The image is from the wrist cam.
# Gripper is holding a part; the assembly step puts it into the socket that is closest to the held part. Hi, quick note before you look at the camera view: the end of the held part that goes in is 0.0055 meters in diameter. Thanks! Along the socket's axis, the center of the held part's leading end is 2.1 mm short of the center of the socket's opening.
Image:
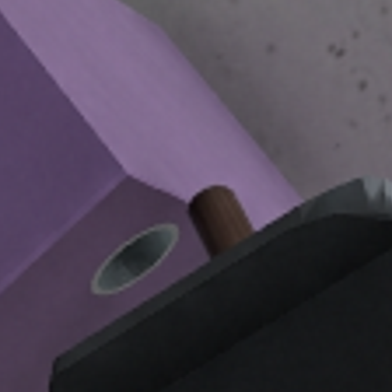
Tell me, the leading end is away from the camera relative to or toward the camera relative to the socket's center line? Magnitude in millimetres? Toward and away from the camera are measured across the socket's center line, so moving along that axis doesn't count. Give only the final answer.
6.8 mm toward

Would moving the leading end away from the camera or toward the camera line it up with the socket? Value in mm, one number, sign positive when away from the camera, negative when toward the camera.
6.8

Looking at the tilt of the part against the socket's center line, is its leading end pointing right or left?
right

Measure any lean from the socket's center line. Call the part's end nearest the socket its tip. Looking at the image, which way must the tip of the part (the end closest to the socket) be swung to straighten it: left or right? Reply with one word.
left

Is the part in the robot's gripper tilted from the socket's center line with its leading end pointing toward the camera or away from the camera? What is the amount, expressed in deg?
9° away

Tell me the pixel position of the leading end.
(207,196)

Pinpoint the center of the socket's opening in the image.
(135,259)

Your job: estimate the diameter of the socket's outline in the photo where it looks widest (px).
91

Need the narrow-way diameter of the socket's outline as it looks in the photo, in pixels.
32

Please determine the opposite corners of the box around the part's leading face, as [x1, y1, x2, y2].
[183, 180, 231, 212]

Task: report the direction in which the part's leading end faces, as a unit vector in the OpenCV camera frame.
[-0.39, -0.78, 0.49]

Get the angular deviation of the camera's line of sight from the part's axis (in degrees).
61

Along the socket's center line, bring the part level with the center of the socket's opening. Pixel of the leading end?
(194,180)

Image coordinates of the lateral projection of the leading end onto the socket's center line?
(147,275)
